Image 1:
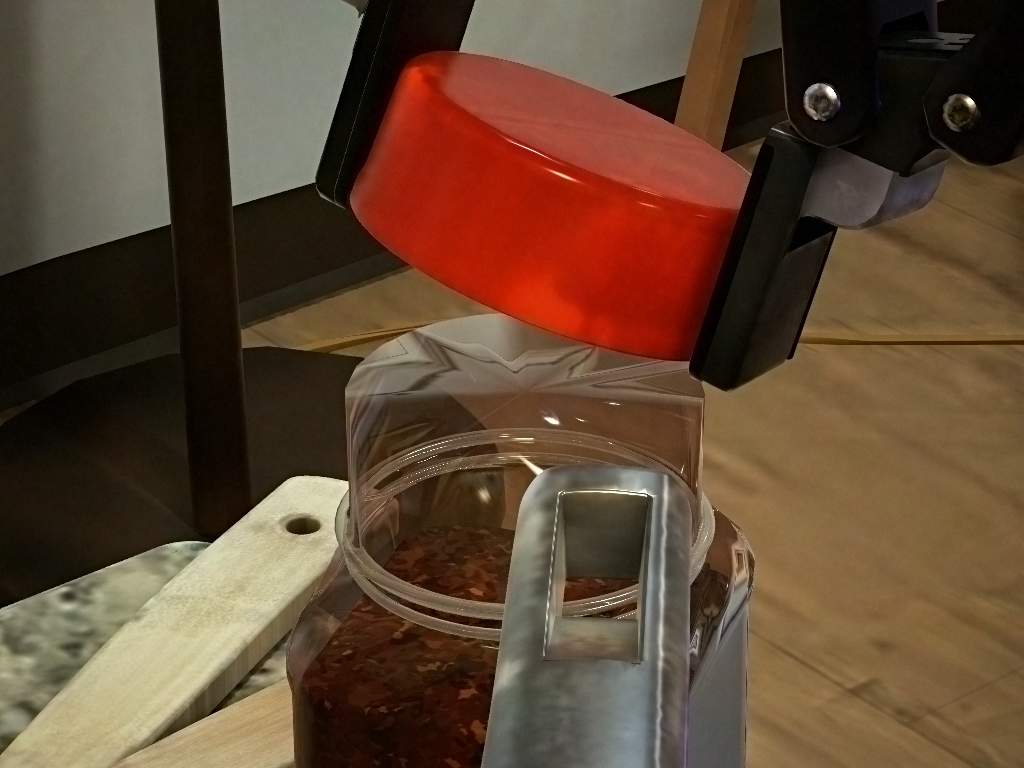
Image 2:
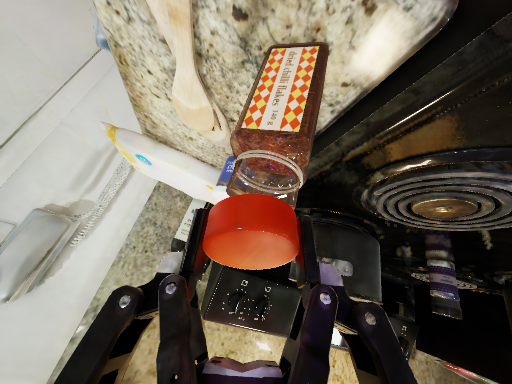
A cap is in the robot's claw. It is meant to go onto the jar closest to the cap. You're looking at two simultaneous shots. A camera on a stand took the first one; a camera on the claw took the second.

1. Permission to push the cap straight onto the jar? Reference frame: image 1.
No. Tilt the cap's rear end 21 deg to the left and 10 deg nearer to the camera, pivoting on its leading end. Shift the cap 1.8 mm to the left and 4.3 mm nearer to the camera. Then slide it straight on.
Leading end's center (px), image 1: (537,273)
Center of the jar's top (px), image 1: (525,389)
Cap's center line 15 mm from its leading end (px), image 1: (576,175)
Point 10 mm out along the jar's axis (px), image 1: (524,326)
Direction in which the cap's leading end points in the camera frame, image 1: [-0.36, 0.89, 0.28]
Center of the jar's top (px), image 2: (259,201)
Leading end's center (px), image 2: (252,221)
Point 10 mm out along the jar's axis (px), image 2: (255,214)
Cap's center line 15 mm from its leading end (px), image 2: (251,242)
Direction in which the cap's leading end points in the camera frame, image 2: [0.03, -0.74, 0.68]
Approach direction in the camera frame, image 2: [0.27, -0.88, 0.38]
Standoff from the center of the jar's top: 16.2 mm
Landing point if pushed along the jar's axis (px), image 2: (258,199)
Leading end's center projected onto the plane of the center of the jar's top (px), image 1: (537,375)
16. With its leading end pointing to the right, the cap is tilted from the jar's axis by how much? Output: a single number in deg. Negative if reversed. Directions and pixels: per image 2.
-12
